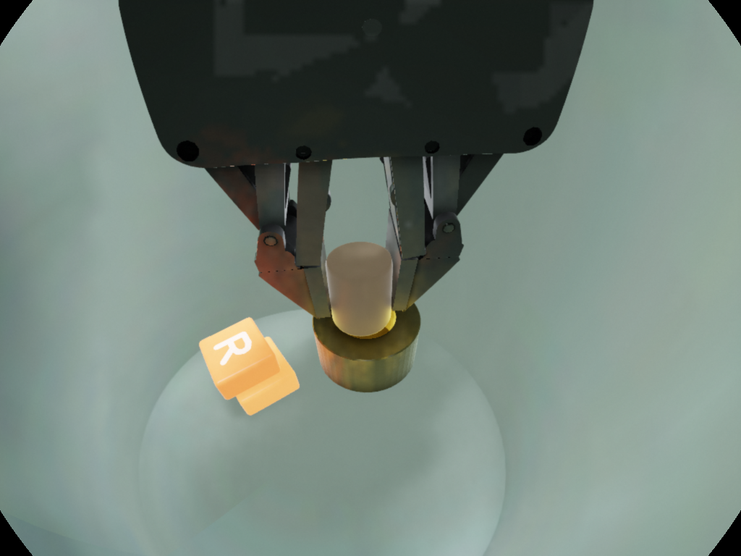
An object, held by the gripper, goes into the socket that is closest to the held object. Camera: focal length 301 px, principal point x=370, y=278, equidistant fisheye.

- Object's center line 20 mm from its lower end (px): x=360, y=283
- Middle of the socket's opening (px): x=366, y=316
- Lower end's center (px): x=361, y=315
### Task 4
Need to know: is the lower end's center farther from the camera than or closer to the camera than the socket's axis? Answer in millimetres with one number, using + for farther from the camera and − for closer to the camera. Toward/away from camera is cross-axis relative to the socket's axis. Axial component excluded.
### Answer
-1.3
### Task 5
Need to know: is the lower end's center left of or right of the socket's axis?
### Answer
Left
